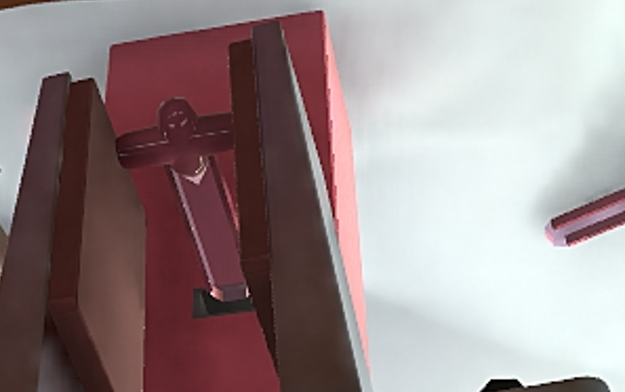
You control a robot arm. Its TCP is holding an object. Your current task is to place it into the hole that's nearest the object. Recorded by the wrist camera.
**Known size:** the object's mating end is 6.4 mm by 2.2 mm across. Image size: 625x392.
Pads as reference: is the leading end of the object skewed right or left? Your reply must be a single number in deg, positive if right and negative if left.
0
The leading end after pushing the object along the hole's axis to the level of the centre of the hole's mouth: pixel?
(239, 307)
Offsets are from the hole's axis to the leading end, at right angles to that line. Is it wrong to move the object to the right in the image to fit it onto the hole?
Yes
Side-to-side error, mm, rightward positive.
0.7 mm
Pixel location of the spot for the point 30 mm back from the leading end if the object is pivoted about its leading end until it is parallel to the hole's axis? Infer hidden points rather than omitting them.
(181, 132)
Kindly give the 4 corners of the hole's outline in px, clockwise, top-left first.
(200, 290), (262, 282), (262, 307), (199, 315)
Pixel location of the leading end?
(235, 295)
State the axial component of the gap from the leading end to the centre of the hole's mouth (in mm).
2.5 mm
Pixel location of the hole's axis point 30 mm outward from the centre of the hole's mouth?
(177, 139)
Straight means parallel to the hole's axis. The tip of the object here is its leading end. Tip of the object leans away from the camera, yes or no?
No
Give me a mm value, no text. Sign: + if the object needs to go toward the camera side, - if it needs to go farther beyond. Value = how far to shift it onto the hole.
-1.8
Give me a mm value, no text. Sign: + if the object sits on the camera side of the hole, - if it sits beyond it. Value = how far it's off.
1.8
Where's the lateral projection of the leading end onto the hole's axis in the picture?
(227, 287)
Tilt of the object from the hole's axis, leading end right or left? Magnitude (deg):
0 degrees
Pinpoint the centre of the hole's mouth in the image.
(231, 299)
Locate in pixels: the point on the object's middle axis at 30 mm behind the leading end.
(173, 110)
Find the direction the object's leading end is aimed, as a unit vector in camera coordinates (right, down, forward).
[0.31, 0.80, 0.52]
